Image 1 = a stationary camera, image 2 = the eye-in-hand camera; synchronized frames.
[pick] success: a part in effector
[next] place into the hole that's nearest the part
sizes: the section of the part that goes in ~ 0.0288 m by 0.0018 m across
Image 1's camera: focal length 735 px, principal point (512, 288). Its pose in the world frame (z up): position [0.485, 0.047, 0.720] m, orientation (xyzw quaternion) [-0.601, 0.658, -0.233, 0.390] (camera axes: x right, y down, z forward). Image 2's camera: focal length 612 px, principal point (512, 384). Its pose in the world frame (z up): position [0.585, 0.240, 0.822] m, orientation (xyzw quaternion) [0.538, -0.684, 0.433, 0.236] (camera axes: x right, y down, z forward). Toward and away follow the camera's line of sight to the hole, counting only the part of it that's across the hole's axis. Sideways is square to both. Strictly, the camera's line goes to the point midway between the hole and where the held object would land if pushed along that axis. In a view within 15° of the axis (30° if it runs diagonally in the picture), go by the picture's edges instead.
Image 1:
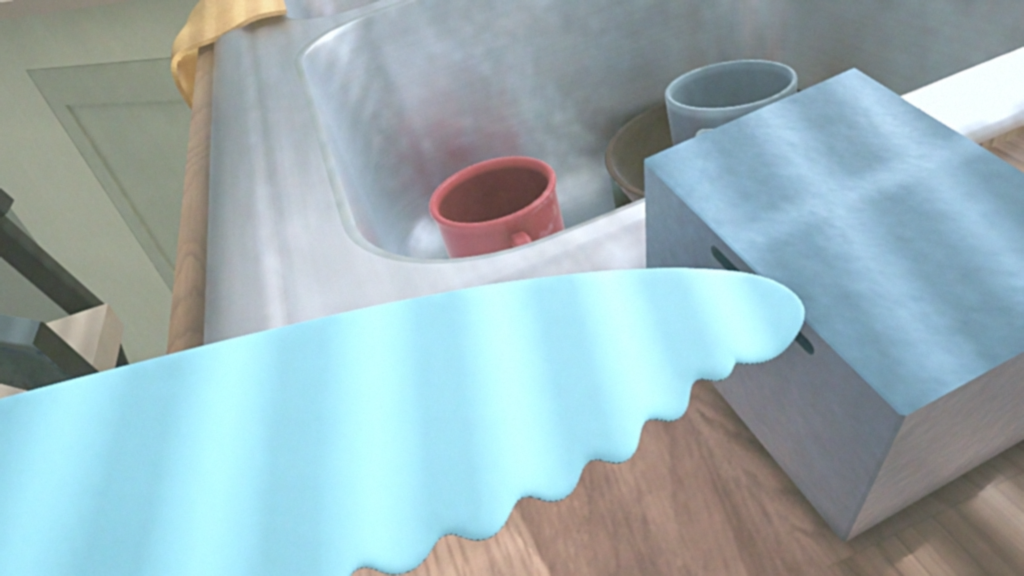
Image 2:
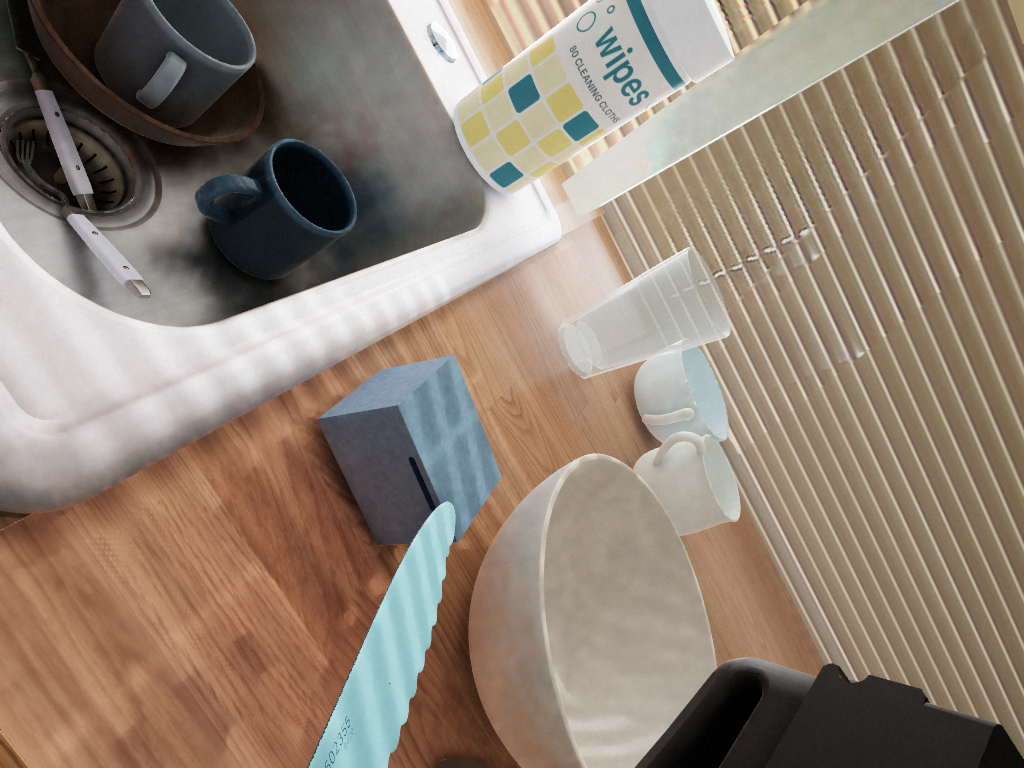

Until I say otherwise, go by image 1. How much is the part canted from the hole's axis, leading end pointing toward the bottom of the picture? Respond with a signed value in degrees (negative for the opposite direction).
+10
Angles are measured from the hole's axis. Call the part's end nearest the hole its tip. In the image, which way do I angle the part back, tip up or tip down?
Tip up
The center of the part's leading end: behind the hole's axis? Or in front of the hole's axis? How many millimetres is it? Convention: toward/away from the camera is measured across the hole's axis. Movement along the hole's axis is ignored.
in front, 18 mm
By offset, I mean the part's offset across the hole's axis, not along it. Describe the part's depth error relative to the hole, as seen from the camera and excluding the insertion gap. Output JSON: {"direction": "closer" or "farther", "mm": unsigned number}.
{"direction": "closer", "mm": 18}
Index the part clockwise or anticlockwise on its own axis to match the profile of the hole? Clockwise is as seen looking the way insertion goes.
anticlockwise
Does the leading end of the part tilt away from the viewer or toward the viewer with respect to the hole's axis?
away
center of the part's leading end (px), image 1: (797, 298)
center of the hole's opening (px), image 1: (758, 296)
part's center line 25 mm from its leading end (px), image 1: (666, 330)
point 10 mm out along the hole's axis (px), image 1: (714, 318)
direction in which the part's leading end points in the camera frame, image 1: [0.93, -0.19, 0.32]
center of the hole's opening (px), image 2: (422, 484)
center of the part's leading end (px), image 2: (453, 508)
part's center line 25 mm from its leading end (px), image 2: (439, 539)
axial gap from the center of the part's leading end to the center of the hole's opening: 3 mm
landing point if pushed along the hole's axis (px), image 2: (456, 504)
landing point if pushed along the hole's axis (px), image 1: (814, 290)
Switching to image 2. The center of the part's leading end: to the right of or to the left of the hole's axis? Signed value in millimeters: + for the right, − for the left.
+18
